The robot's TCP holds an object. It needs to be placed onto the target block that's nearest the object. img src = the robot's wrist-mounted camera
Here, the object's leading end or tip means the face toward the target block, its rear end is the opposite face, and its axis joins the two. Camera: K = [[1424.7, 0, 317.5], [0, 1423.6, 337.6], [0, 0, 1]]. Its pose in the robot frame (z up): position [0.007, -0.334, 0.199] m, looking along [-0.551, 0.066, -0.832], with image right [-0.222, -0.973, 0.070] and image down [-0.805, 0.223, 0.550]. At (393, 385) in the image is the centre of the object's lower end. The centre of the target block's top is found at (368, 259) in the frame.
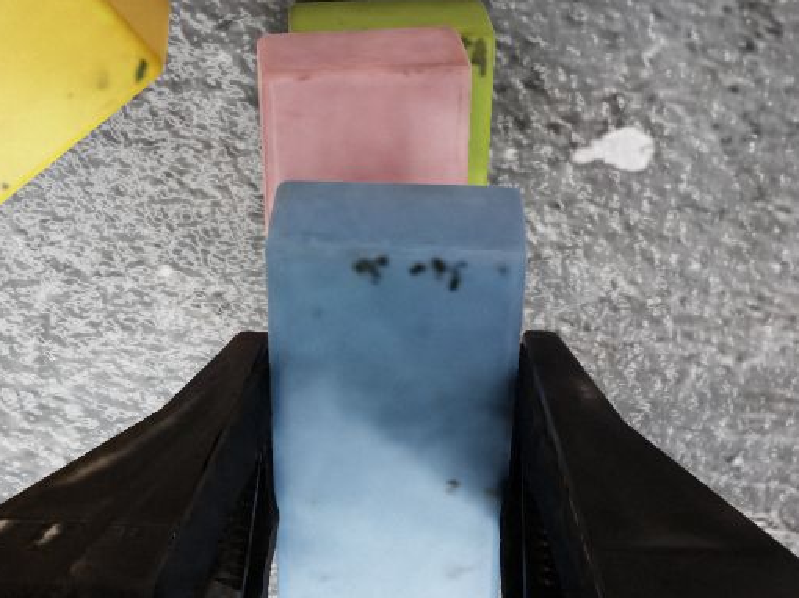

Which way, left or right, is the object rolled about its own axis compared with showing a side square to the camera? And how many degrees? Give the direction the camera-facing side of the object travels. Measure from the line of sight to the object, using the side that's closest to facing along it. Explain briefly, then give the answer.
Across its leading end, its midline runs from (282, 381) to (506, 390)
Square to the camera, that would run from (282, 379) to (505, 392)
So it's rolled about 1° left
=> left, 1 degree
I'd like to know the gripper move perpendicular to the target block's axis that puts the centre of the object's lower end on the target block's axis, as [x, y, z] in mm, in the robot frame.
[-0.1, 0.1, 0.0]
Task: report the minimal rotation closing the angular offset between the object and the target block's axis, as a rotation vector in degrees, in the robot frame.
[9, 0, 0]
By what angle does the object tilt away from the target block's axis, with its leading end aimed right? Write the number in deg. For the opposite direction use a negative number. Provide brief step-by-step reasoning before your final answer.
Leading end at (393, 385)
10 mm back along its center line: (390, 434)
If it were straight, that would be at (402, 432)
The difference has a component of 12.1 px left
At about 8.11 px/mm, that's 12.1 / 8.11 = 1.5 mm
Its rear end leans asin(1.5 / 10) = 9° that way, so its leading end points right
=> 9
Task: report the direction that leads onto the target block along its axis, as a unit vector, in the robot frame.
[0.00, 0.00, -1.00]
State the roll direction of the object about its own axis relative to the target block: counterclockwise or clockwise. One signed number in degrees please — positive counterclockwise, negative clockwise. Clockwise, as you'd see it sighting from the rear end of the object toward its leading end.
-1
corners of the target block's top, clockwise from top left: (258, 73), (474, 61), (461, 417), (276, 429)
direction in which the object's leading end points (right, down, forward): [0.08, -0.58, 0.81]
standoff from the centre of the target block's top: 32.6 mm
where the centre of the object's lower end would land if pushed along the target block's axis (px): (368, 258)
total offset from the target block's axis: 0.2 mm
